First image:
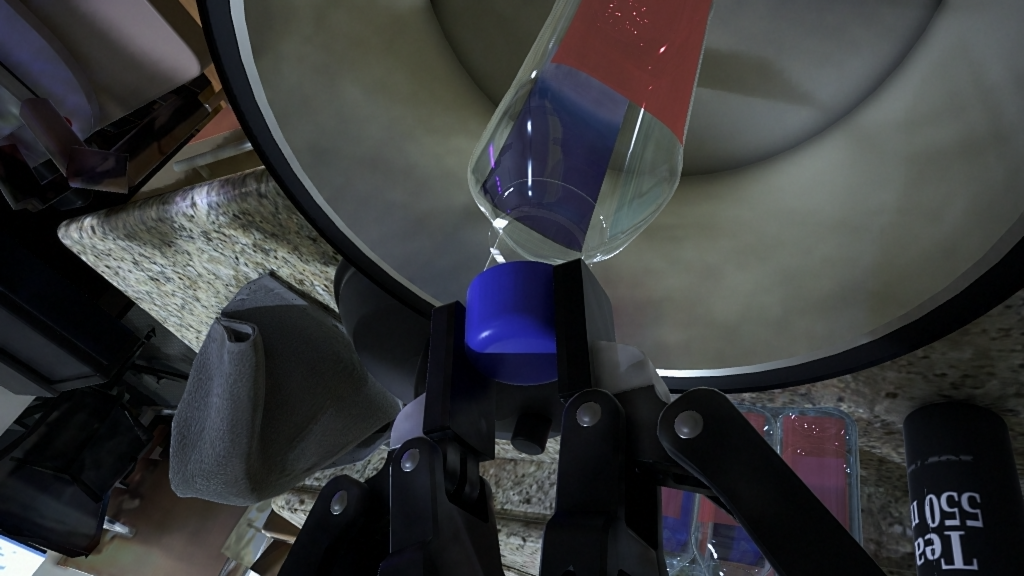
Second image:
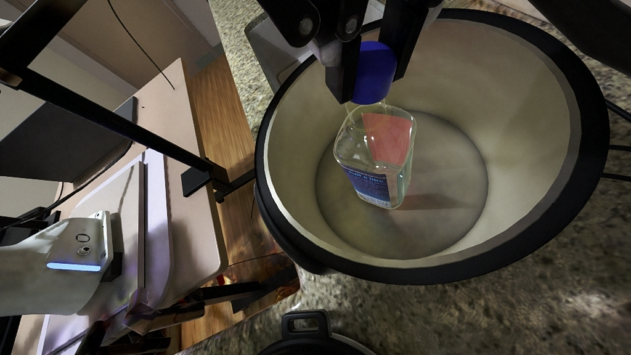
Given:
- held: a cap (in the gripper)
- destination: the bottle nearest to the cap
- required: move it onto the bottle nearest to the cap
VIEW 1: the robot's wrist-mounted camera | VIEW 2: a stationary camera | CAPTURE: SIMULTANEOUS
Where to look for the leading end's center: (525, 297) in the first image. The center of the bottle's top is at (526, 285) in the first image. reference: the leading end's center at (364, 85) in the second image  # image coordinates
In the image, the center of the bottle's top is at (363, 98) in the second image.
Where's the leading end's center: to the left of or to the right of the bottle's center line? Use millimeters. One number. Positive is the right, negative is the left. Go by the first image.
1
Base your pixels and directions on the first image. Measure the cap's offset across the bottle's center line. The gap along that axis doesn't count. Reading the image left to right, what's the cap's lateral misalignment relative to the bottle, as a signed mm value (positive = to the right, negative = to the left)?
+1 mm
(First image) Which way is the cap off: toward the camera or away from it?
Toward the camera, 4 mm.
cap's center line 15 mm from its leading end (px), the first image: (525, 344)
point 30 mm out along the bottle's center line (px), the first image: (493, 373)
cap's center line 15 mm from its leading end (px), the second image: (368, 64)
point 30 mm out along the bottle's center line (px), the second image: (354, 58)
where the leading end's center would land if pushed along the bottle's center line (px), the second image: (366, 93)
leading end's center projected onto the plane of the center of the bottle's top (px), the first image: (532, 278)
